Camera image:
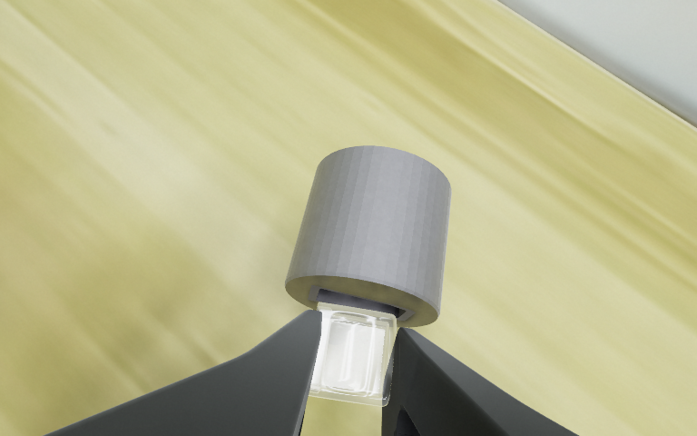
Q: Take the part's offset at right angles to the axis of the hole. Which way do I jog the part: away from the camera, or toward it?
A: away

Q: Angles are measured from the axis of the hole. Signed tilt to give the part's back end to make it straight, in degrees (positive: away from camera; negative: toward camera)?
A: -2°

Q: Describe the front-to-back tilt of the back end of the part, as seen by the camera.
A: Leaning away from the camera

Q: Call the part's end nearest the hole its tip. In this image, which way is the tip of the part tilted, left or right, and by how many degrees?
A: Left, 3 degrees

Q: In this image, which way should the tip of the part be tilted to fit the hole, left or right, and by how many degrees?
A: Right, 3 degrees

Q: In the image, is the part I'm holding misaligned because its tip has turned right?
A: No
